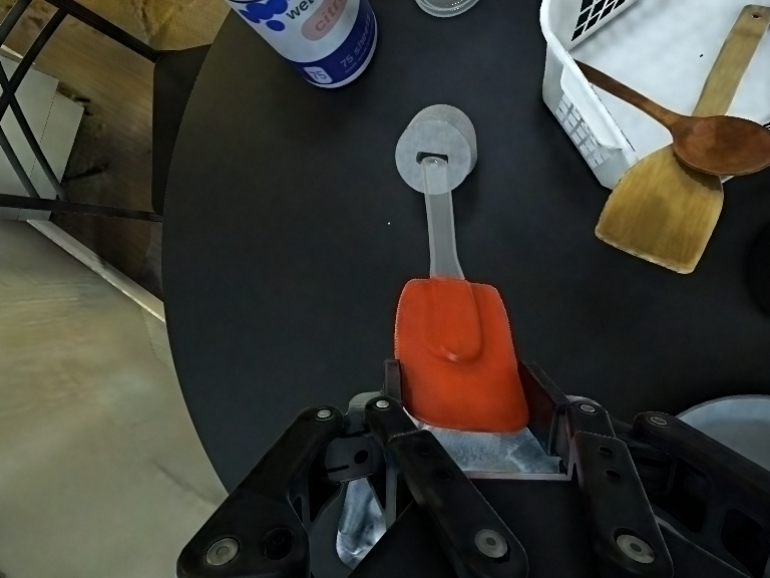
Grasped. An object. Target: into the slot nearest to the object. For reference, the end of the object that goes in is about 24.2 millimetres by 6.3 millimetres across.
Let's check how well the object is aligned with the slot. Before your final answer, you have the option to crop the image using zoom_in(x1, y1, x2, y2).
zoom_in(380, 120, 490, 230)
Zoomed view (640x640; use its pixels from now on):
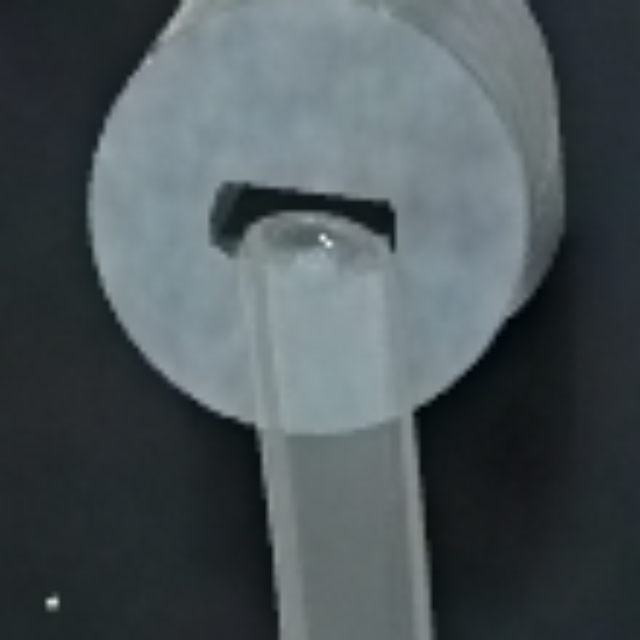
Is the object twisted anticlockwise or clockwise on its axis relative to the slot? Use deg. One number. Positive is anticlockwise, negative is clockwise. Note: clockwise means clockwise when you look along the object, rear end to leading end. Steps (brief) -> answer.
Across its leading end, its midline runs from [276, 221] to [343, 227]
Matched to the slot, that would run from [276, 223] to [343, 225]
So it's rolled about 3° clockwise
So: -3
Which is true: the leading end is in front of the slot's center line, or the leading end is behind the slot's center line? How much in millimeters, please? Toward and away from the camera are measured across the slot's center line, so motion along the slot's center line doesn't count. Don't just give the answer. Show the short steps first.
Leading end at [309, 224], slot at [302, 229]
Gap along the axis ≈ 3.1 mm
Pushed straight in, it lands at [313, 216]
Its miss has a component of 16.1 px toward the viewer
Scale that way ≈ 6.33 px/mm
Offset = 16.1 / 6.33 = 2.5 mm
So: In front, 2.5 mm
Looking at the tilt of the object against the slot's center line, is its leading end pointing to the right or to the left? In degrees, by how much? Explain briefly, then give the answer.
Leading end at [309, 224]
50 mm back along its center line: [330, 379]
If it were straight, that would be at [243, 368]
The difference has a component of 82.8 px to the right
At about 7.29 px/mm, that's 82.8 / 7.29 = 11.4 mm
Its rear end leans asin(11.4 / 50) = 13° that way, so its leading end points to the left
So: Left, 13 degrees
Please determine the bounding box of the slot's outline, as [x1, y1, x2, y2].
[209, 181, 396, 273]
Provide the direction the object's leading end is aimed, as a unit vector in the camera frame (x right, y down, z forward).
[0.04, -0.69, 0.73]
